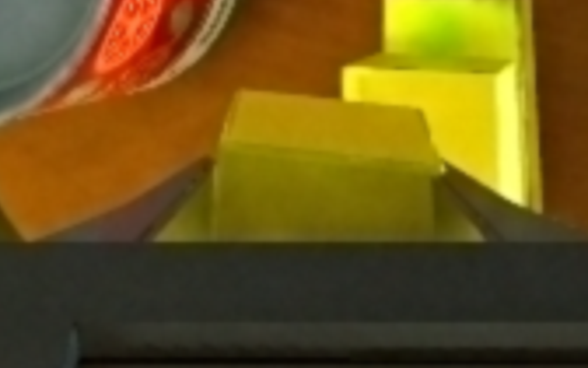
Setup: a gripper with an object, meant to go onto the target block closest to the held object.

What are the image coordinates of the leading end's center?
(322, 194)

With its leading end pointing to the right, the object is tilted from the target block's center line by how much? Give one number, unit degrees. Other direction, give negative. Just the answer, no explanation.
-15

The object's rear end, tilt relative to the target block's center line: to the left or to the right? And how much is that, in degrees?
15° right

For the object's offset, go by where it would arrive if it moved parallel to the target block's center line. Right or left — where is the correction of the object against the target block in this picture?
Right

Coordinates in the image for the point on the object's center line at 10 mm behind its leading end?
(322, 218)

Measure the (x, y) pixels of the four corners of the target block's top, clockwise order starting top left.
(340, 64), (499, 70), (508, 267), (342, 252)

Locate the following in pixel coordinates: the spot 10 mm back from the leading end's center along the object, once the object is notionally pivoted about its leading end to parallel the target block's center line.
(303, 208)

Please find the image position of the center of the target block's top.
(420, 161)

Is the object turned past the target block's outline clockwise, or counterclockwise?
clockwise

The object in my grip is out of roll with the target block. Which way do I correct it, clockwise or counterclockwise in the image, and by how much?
Counterclockwise, by 7°.

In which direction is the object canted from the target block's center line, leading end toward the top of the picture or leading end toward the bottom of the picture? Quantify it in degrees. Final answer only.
7° up

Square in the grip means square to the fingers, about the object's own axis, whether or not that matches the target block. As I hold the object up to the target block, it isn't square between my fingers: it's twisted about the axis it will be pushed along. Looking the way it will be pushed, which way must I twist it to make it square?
Counterclockwise

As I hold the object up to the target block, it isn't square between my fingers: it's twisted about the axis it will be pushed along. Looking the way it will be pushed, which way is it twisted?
Clockwise

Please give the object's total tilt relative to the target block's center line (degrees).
17
